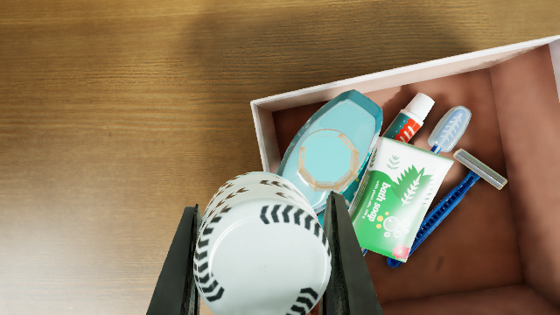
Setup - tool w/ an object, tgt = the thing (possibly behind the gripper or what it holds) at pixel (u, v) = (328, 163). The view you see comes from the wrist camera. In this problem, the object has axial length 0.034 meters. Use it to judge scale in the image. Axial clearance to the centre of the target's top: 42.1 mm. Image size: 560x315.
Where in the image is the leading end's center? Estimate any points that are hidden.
[258, 222]
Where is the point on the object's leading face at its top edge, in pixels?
[258, 170]
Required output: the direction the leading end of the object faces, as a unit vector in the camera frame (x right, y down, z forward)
[-0.10, -0.12, 0.99]
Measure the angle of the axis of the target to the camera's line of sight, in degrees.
5°
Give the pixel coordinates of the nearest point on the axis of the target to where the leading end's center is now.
[331, 174]
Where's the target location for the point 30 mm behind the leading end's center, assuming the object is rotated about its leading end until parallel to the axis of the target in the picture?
[236, 254]
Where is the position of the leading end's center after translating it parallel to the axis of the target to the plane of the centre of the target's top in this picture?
[274, 198]
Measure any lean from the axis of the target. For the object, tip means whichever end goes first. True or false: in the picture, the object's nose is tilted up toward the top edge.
True
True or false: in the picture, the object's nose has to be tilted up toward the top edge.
False
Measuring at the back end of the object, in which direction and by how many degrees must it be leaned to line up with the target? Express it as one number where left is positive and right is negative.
+12°
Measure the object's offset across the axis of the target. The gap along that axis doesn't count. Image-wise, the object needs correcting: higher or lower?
Higher
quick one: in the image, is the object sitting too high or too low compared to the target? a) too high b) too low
b
